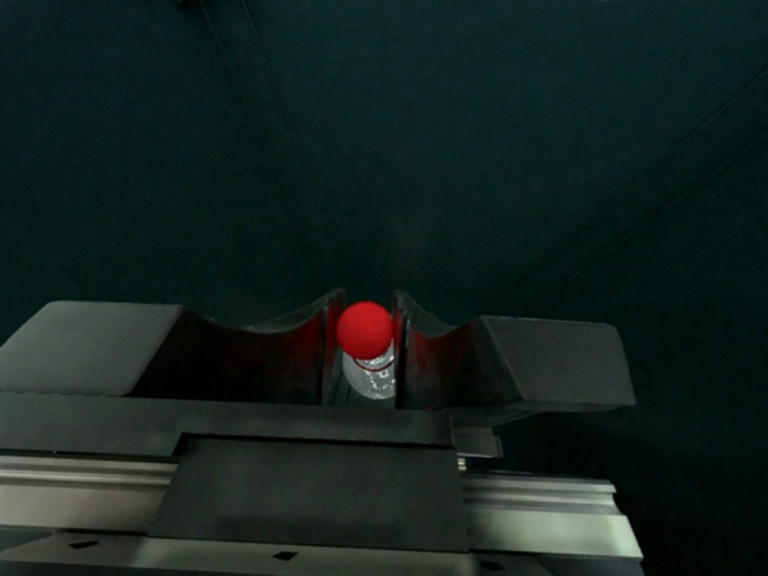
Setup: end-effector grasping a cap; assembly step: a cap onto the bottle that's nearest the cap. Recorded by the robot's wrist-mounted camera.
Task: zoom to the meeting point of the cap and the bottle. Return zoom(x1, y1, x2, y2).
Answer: zoom(310, 280, 410, 380)
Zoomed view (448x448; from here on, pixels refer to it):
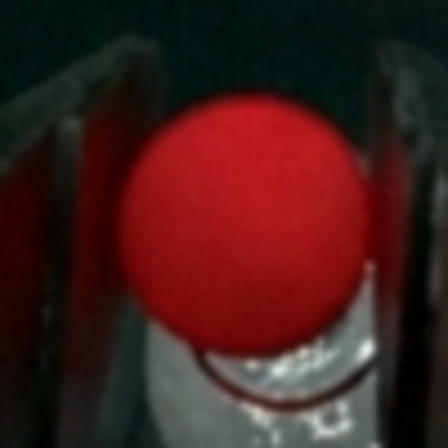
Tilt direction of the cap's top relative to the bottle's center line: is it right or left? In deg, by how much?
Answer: 0.6° right
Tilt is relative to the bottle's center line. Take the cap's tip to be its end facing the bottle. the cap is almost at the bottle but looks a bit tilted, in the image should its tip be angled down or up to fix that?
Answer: its tip should be angled down.
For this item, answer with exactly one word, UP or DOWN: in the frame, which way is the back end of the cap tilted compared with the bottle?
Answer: DOWN
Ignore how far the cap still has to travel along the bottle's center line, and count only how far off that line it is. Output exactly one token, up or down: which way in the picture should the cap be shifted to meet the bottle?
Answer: down
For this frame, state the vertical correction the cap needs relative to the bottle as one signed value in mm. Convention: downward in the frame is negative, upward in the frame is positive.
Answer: -4.9 mm
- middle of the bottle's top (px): (281, 277)
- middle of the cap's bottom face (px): (254, 235)
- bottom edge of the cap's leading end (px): (251, 361)
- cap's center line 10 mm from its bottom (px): (247, 225)
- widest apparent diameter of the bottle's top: 191 px
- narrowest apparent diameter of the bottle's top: 184 px
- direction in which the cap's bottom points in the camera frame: [0.01, 0.31, 0.95]
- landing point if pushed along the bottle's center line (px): (256, 241)
